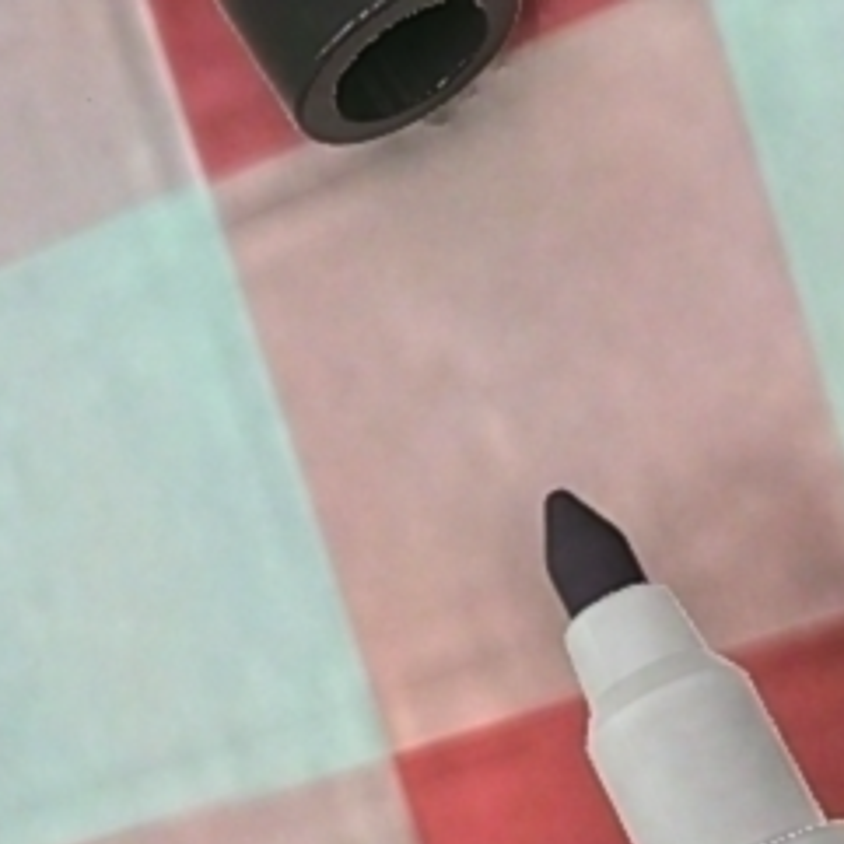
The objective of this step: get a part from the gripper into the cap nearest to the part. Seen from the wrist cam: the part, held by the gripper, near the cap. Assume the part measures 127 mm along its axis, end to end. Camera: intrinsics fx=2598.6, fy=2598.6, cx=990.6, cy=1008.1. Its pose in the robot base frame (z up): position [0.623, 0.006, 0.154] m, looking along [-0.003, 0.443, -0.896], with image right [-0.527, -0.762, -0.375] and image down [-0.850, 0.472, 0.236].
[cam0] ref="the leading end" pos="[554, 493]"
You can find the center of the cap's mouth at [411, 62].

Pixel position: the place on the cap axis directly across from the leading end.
[671, 442]

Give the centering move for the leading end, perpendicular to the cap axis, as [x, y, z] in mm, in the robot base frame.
[0.2, -4.5, -8.1]

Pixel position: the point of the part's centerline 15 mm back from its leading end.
[666, 711]

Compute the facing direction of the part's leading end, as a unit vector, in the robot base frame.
[0.99, -0.02, -0.12]

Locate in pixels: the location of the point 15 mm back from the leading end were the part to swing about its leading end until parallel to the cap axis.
[694, 699]

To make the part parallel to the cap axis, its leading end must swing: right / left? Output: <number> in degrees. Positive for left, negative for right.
7

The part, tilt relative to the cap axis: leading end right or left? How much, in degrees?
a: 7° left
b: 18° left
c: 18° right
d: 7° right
d

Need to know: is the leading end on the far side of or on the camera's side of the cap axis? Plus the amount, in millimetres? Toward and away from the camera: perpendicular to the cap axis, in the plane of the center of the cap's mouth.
5.3 mm to the camera's side

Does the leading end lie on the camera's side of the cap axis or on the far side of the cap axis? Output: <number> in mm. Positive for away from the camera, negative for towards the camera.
-5.3

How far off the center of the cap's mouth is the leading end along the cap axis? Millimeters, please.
28.7 mm

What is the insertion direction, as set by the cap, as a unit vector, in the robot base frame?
[1.00, 0.05, 0.00]

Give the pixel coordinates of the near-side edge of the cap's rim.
[390, 27]

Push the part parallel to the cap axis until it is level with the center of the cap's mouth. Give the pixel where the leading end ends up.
[287, 99]

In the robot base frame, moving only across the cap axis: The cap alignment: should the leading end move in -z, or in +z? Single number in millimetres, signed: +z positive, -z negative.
-8.1

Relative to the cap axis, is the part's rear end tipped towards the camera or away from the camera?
Towards

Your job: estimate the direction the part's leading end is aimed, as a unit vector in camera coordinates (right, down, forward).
[-0.46, -0.88, 0.10]
